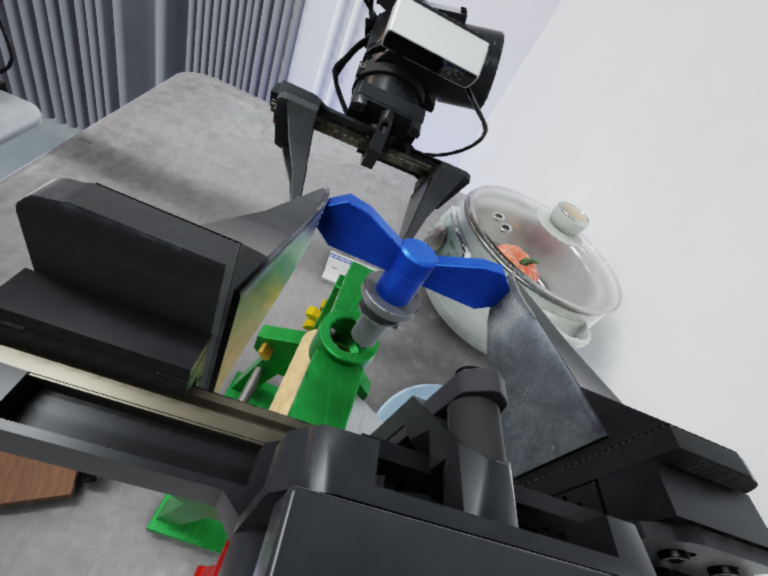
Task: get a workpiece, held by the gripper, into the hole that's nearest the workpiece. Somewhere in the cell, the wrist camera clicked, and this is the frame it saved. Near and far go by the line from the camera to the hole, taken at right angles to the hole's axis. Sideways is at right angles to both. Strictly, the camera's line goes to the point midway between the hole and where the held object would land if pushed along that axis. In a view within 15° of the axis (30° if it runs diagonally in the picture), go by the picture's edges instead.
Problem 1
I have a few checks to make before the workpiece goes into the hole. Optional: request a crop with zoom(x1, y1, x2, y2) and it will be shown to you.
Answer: zoom(290, 260, 440, 410)
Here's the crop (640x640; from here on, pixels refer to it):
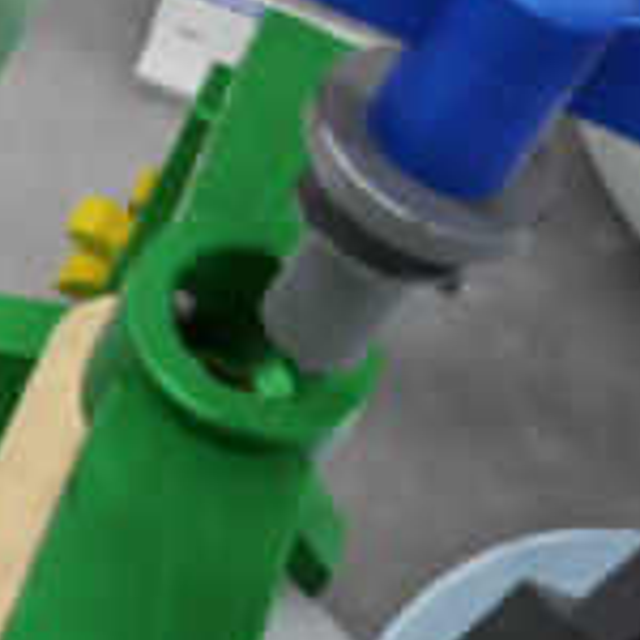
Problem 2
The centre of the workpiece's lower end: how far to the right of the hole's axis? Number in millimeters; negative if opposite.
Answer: 5.6
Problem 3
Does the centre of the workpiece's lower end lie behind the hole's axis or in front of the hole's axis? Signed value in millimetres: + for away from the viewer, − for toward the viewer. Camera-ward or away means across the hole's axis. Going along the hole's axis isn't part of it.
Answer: -7.3
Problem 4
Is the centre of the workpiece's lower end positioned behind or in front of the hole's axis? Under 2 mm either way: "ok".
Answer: in front
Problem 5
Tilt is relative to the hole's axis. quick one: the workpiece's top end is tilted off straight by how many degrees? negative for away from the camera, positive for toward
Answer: -4°
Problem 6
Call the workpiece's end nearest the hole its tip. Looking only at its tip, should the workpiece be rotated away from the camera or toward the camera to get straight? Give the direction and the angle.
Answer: Away from the camera, 4°
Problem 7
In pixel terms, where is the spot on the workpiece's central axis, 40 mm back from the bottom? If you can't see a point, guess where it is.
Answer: x=488, y=63
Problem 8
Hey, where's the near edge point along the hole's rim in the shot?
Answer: x=217, y=377
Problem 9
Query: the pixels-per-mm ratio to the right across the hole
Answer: 9.0
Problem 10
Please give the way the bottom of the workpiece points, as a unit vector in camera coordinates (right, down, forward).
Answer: [-0.42, 0.67, 0.61]
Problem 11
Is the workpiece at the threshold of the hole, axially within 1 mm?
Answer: no
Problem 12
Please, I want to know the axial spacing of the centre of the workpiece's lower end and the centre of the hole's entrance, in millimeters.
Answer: 10.8 mm
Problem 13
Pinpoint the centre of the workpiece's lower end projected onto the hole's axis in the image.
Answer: x=293, y=260
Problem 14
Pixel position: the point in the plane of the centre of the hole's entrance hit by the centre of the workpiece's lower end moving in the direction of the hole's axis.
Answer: x=273, y=388
